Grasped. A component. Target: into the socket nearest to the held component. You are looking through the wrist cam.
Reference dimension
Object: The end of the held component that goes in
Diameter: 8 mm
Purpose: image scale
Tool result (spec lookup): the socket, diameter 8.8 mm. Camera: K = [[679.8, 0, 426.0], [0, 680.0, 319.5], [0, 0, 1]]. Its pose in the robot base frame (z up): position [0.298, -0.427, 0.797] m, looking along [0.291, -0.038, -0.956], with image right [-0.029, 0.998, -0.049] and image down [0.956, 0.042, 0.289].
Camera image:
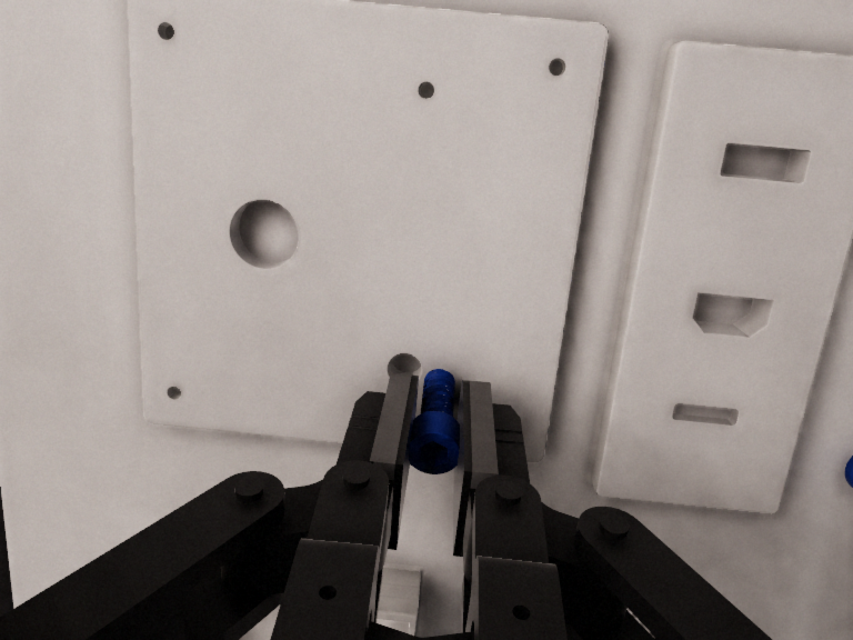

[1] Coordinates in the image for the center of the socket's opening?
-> (404, 369)
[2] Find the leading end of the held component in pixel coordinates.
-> (439, 380)
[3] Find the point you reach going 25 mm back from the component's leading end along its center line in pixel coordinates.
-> (434, 445)
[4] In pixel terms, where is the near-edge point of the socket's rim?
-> (406, 353)
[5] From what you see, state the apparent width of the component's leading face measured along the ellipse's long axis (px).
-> 31 px
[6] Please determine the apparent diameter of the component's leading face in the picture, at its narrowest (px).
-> 25 px
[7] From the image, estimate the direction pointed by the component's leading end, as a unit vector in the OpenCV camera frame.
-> [0.07, -0.52, 0.85]
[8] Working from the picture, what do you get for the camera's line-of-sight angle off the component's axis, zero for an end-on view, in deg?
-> 36 degrees
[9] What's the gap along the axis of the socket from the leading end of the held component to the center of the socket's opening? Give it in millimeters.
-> 1.5 mm
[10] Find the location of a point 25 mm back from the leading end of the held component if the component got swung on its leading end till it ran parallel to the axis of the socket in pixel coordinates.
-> (436, 421)
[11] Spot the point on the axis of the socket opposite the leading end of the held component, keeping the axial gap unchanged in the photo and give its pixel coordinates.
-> (404, 371)
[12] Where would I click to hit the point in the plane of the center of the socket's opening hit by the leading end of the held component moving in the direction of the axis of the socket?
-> (439, 378)
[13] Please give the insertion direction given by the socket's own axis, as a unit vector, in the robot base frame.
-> [0.00, 0.00, -1.00]
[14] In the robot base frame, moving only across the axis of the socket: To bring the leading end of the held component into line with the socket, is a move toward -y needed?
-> yes
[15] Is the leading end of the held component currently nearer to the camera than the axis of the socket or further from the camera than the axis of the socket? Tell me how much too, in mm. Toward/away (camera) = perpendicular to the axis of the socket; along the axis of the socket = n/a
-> further, 0.8 mm
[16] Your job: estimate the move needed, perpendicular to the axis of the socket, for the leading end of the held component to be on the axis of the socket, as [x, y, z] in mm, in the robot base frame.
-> [-1.9, -9.3, 0.0]
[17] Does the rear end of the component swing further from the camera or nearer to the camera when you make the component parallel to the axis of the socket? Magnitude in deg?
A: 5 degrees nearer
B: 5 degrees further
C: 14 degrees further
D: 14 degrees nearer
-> D
